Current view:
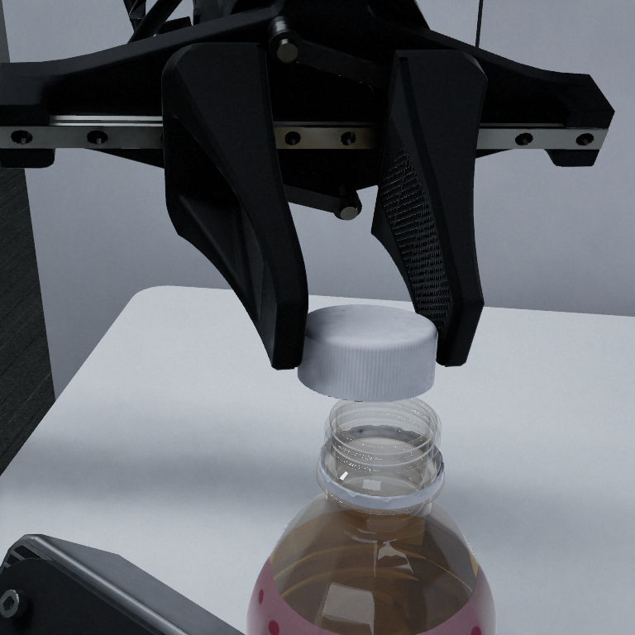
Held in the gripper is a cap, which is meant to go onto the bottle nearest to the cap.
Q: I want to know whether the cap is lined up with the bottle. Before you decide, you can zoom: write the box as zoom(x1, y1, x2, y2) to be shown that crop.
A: zoom(220, 260, 470, 510)
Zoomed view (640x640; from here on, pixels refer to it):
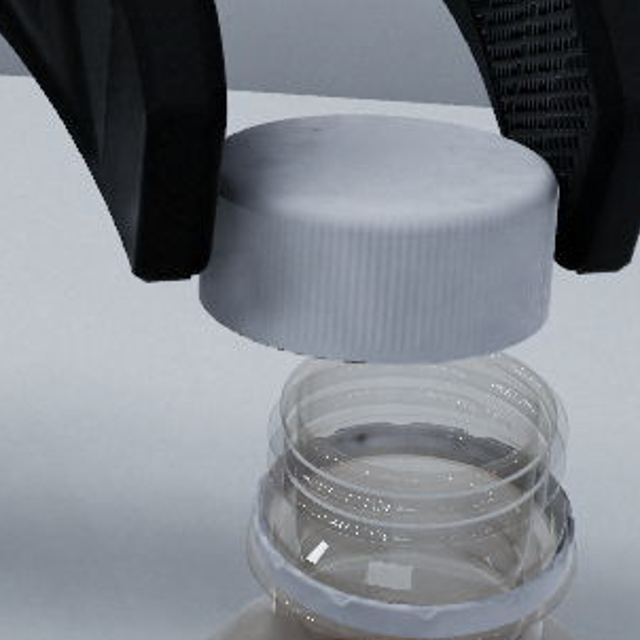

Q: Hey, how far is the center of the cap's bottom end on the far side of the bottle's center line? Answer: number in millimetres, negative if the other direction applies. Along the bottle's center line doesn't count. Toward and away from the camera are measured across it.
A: -3.6

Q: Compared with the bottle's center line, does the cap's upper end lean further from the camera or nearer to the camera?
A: Further

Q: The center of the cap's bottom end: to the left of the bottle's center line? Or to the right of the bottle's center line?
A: Left
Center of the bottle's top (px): (421, 400)
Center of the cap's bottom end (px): (372, 300)
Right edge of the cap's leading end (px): (548, 311)
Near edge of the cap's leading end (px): (367, 365)
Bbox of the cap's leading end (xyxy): [197, 242, 547, 366]
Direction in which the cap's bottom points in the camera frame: [-0.04, 0.96, 0.29]
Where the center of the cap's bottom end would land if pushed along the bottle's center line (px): (367, 419)
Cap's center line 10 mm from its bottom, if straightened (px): (377, 197)
